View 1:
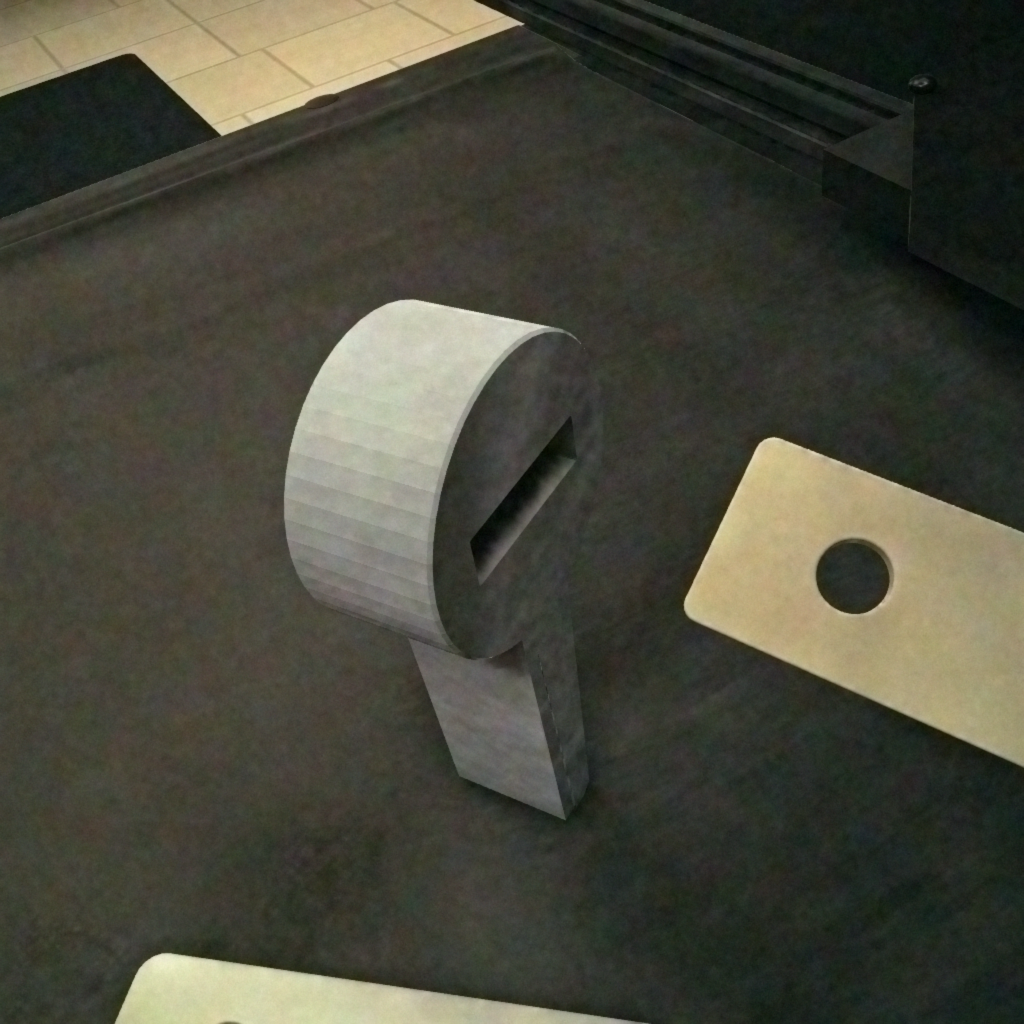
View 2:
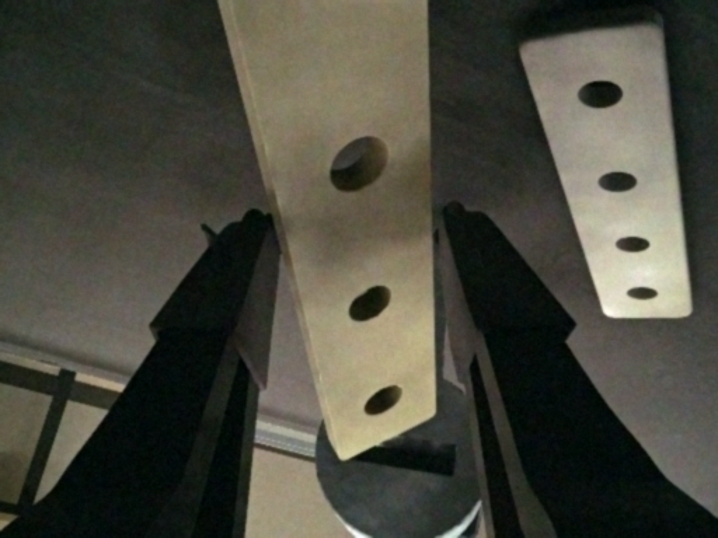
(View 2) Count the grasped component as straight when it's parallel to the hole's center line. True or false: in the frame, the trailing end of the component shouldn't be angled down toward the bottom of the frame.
False

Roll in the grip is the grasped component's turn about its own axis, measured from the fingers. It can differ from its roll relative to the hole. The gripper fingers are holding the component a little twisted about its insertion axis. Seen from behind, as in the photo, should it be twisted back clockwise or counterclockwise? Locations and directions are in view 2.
Clockwise

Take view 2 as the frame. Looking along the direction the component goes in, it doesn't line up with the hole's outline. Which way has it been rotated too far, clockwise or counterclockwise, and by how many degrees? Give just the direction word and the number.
counterclockwise 39

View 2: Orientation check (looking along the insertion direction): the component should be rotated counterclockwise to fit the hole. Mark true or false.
False

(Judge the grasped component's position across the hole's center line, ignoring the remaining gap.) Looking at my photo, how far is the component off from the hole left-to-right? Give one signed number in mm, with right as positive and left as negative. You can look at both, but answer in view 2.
-3.6 mm

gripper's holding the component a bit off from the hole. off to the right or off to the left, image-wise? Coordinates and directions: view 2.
to the left

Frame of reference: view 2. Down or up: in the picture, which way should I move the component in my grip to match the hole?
up
